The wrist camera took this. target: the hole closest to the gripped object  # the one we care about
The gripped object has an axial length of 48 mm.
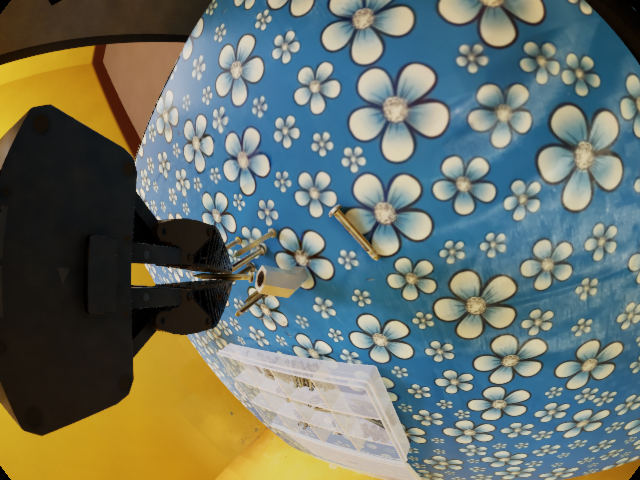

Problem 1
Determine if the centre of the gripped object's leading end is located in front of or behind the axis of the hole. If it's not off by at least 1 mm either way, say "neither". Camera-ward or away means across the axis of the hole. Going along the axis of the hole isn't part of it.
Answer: in front
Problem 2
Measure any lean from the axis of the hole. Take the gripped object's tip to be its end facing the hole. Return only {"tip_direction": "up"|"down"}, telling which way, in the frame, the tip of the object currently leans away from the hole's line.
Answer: {"tip_direction": "up"}
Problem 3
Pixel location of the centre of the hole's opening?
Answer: (260, 278)
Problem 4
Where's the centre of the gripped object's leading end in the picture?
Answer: (253, 277)
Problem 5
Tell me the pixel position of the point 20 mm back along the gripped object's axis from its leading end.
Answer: (228, 276)
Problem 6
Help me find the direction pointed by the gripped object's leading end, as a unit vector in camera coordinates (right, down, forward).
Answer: [0.83, 0.07, 0.55]
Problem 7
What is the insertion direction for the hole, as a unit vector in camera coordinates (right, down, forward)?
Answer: [0.81, 0.23, 0.54]
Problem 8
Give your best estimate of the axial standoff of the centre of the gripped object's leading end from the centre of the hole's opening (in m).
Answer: 0.0078
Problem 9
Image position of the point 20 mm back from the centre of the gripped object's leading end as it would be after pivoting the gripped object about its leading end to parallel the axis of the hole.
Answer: (229, 272)
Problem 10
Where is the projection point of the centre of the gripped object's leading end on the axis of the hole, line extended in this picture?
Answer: (251, 277)
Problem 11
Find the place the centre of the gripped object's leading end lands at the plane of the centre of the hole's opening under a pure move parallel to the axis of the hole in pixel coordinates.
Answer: (261, 278)
